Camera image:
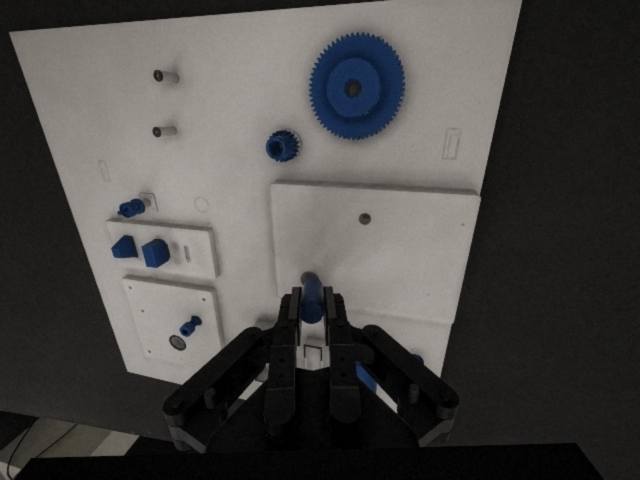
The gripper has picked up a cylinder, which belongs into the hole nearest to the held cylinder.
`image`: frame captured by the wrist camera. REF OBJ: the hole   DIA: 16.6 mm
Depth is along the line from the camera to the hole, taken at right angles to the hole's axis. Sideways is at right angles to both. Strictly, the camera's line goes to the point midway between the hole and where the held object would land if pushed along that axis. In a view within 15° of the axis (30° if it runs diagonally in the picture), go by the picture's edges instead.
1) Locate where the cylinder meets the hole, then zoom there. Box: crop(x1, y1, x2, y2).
crop(260, 230, 360, 330)
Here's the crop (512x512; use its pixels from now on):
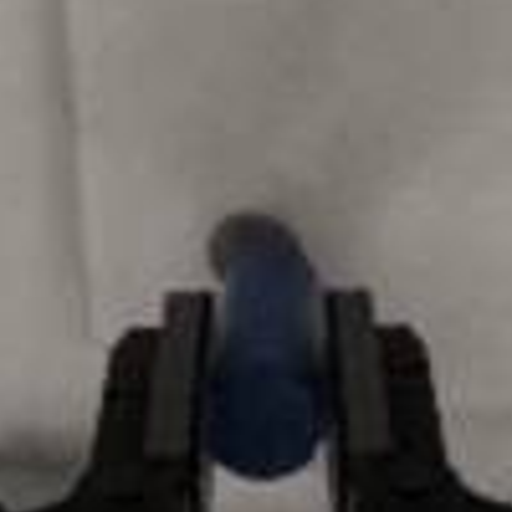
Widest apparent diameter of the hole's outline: 100 px
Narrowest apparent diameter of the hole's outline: 83 px
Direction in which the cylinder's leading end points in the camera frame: [0.00, -0.19, 0.98]
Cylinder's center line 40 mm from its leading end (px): (266, 393)
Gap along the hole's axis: 9.4 mm
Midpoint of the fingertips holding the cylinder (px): (269, 374)
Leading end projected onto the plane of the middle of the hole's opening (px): (287, 262)
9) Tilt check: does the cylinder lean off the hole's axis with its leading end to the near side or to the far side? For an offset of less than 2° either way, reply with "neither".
Far side
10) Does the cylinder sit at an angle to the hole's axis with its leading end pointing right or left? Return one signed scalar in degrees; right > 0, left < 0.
-8
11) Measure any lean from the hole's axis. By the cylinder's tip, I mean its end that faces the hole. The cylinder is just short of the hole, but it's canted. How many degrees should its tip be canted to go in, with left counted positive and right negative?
-8°
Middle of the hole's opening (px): (255, 257)
